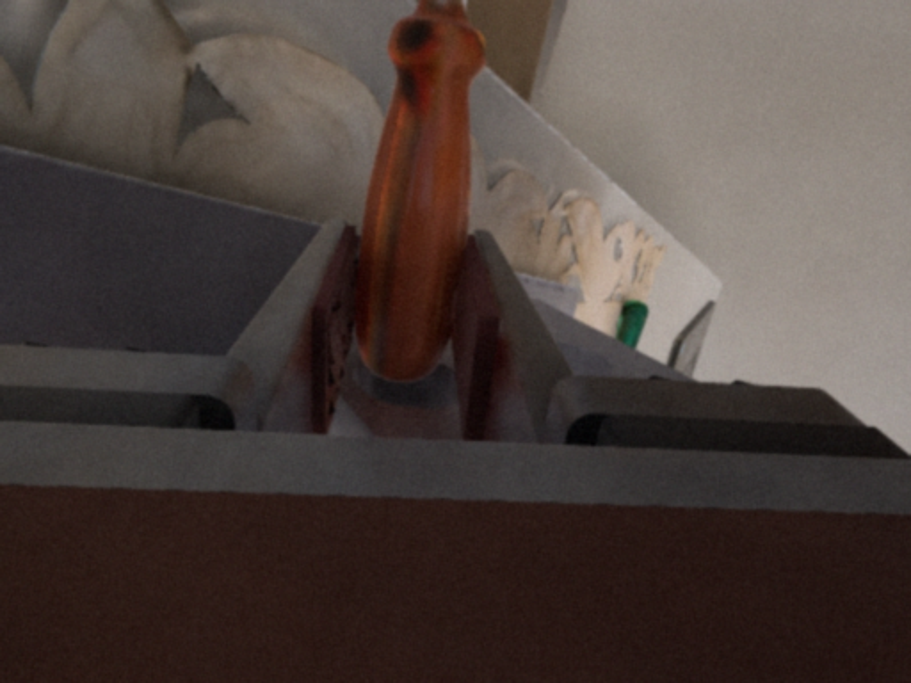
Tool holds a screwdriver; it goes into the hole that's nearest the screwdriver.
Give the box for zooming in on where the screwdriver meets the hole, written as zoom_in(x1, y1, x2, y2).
zoom_in(150, 80, 640, 570)
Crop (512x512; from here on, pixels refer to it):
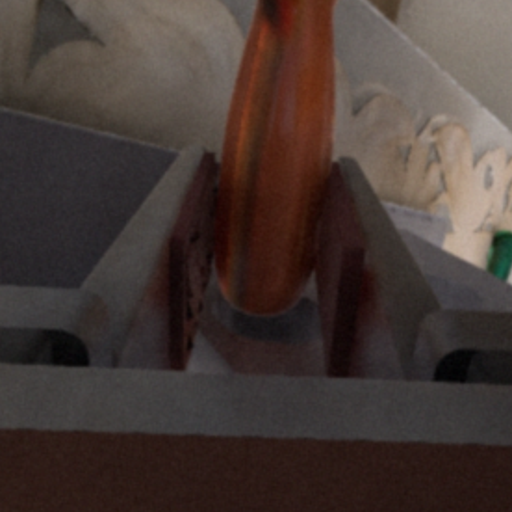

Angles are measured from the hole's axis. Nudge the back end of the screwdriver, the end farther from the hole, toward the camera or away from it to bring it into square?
Away from it

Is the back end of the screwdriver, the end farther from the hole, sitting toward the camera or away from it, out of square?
Toward the camera

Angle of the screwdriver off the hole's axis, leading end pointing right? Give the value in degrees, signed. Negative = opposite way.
1

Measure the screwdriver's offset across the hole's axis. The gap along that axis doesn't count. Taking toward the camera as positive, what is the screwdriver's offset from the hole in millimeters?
-2 mm
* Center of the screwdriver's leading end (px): [259, 307]
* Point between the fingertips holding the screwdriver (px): [268, 207]
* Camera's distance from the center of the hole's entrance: 12.2 cm
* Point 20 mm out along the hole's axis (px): [288, 217]
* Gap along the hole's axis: 0 mm
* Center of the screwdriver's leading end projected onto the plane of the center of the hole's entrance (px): [259, 308]
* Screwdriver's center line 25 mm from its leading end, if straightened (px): [275, 184]
